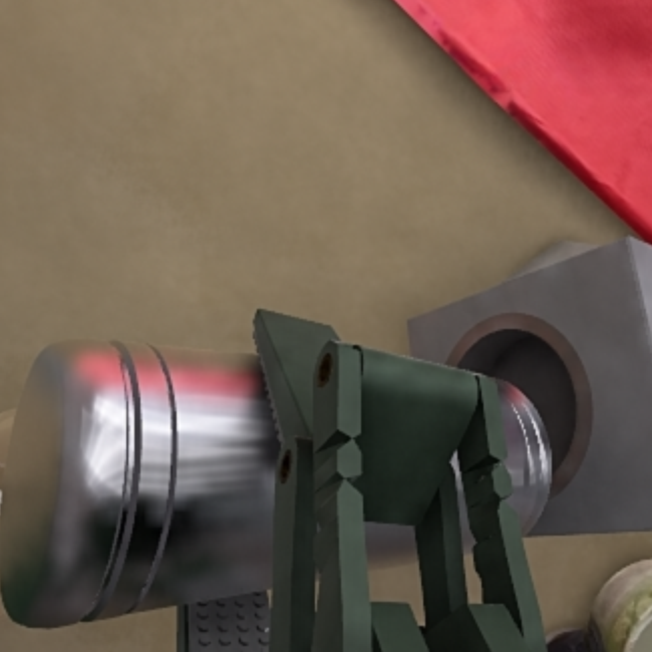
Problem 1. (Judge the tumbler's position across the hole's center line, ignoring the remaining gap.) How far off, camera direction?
5.1 mm too close to the camera.

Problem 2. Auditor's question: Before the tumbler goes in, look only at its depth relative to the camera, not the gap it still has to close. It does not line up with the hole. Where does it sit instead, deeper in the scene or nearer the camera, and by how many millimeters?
Nearer the camera, 5.1 mm

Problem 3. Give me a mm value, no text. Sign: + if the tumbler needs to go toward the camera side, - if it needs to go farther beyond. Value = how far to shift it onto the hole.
-5.1

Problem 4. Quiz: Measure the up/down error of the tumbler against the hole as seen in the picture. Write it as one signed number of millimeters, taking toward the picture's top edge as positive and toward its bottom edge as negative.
-20.0 mm

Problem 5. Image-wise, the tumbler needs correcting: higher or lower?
Higher

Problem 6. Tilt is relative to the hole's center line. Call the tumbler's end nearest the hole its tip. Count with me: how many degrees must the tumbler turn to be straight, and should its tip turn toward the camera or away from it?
4 degrees, away from the camera.

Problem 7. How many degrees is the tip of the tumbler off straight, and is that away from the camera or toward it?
4°, toward the camera

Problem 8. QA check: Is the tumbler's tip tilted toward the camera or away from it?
The tip is tilted 4° toward the camera.
